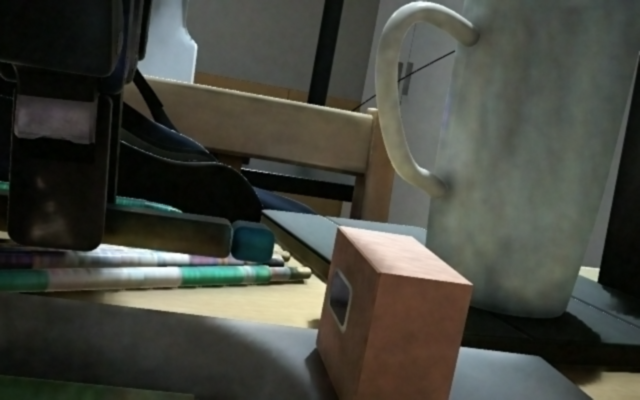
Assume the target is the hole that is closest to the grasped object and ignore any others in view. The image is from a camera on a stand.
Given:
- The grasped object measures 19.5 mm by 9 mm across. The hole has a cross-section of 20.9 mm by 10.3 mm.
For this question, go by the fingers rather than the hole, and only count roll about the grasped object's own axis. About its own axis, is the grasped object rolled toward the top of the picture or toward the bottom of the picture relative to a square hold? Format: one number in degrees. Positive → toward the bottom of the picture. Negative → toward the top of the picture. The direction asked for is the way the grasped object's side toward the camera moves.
-10

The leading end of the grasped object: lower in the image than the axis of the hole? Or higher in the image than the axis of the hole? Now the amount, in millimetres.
Higher, 11.9 mm

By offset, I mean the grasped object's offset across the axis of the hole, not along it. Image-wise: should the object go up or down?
Down

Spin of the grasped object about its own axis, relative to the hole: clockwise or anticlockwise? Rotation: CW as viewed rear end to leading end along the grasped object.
Anticlockwise

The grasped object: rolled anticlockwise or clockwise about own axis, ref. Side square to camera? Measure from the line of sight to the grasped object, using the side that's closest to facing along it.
Clockwise
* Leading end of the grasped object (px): (271,243)
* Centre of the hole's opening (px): (339,297)
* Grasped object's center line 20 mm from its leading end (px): (196,234)
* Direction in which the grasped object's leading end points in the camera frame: [0.97, 0.14, 0.18]
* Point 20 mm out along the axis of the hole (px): (266,288)
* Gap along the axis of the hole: 20.4 mm
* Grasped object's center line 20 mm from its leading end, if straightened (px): (196,233)
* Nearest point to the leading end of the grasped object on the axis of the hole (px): (265,288)
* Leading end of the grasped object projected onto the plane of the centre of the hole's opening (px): (343,253)
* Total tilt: 1°
